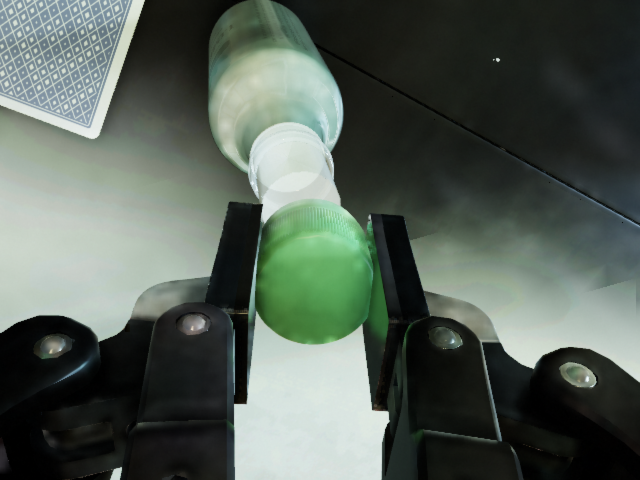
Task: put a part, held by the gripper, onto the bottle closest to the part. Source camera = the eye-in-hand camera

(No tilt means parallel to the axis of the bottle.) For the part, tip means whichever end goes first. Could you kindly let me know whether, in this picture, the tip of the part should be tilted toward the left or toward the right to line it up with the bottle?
The tip should be tilted toward the left.
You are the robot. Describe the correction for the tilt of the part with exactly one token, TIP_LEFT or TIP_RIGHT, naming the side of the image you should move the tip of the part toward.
TIP_LEFT
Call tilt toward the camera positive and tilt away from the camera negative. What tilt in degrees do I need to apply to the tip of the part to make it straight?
+12.9°
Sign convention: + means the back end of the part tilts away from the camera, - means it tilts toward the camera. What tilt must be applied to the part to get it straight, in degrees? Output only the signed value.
+12.9
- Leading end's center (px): x=311, y=250
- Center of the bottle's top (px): x=300, y=208
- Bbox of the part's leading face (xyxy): [257, 198, 365, 299]
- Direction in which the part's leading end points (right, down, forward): [-0.04, -0.34, 0.94]
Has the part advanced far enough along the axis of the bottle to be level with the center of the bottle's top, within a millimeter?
No
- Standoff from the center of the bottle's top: 20.6 mm
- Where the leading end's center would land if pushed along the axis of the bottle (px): x=300, y=207
